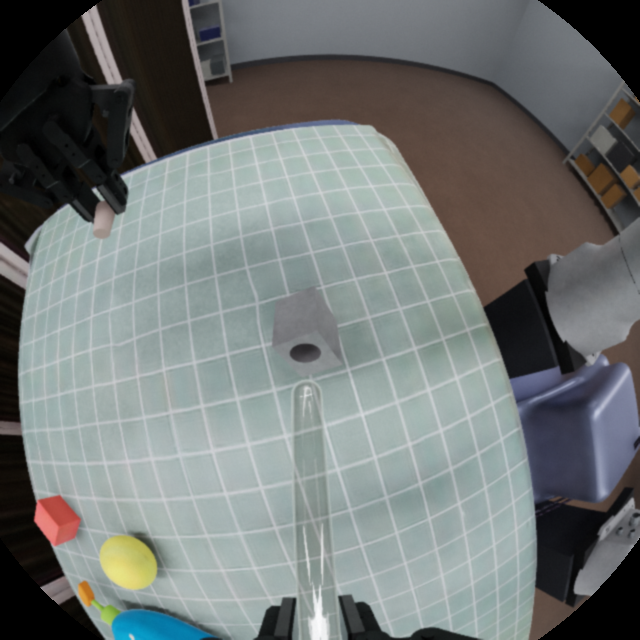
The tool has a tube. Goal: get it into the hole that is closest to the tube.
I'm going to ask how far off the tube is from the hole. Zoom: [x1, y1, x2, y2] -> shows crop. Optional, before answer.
[170, 300, 370, 500]
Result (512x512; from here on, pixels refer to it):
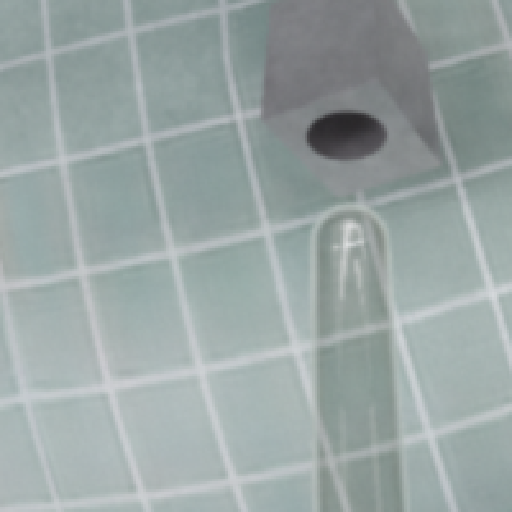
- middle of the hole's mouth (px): [346, 137]
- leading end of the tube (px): [348, 209]
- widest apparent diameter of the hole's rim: 80 px
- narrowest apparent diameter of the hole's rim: 49 px
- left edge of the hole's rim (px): [306, 138]
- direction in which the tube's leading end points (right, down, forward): [-0.06, -0.71, 0.71]
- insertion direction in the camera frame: [-0.06, -0.71, 0.70]
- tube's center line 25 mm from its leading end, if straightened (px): [352, 301]
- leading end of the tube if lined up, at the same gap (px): [349, 204]
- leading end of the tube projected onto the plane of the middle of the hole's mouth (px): [346, 142]
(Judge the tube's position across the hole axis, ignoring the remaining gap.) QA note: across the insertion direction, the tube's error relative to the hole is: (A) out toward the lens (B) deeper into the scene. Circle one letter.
B
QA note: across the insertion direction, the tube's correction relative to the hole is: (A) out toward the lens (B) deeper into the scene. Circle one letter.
A
